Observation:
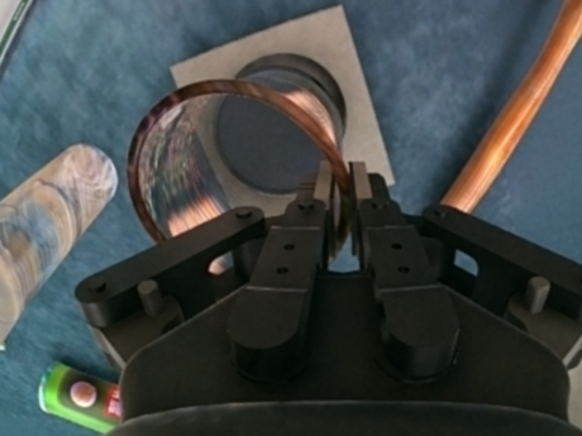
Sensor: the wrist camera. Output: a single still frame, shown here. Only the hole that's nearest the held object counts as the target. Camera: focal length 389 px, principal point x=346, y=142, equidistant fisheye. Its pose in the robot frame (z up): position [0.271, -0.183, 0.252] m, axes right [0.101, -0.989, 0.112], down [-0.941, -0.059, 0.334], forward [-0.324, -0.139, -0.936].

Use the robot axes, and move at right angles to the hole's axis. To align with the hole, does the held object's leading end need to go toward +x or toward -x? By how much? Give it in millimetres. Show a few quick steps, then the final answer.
Move to the right ≈ 2.9 mm, along [-0.11, -0.99, 0.00]
Move away from the viewer ≈ -5.3 mm, along [-0.99, 0.11, 0.00]
x: 2.9 × -0.11 + -5.3 × -0.99 = 4.9 mm
So: +x, 4.9 mm

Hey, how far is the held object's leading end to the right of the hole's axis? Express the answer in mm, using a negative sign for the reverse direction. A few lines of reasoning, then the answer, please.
Leading end at x=276, y=132, hole at x=283, y=117
Gap along the axis ≈ 15.3 mm
Pushed straight in, it lands at x=278, y=124
Its miss has a component of 4.5 px to the left
Scale that way ≈ 1.54 px/mm
Offset = 4.5 / 1.54 = 2.9 mm
So: -2.9

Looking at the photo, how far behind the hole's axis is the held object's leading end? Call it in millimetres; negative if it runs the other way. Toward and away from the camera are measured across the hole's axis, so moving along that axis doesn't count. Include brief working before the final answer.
Leading end at x=276, y=132, hole at x=283, y=117
Gap along the axis ≈ 15.3 mm
Pushed straight in, it lands at x=278, y=124
Its miss has a component of 7.8 px away from the viewer
Scale that way ≈ 1.48 px/mm
Offset = 7.8 / 1.48 = 5.3 mm
So: 5.3

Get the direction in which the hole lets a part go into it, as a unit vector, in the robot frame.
[0.00, 0.00, -1.00]

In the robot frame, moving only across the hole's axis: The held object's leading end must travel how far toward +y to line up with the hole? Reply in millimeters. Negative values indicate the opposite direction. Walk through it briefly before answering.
Move to the right ≈ 2.9 mm, along [-0.11, -0.99, 0.00]
Move away from the viewer ≈ -5.3 mm, along [-0.99, 0.11, 0.00]
y: 2.9 × -0.99 + -5.3 × 0.11 = -3.5 mm
So: -3.5

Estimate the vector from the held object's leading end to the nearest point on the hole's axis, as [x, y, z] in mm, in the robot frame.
[4.9, -3.5, 0.0]

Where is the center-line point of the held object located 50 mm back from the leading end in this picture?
x=257, y=159

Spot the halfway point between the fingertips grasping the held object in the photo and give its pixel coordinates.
x=343, y=190

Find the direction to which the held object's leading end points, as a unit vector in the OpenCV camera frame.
[0.02, -0.29, 0.96]

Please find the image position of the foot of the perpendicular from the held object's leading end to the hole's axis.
x=282, y=124

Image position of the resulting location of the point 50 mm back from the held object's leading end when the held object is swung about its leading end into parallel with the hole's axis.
x=271, y=163
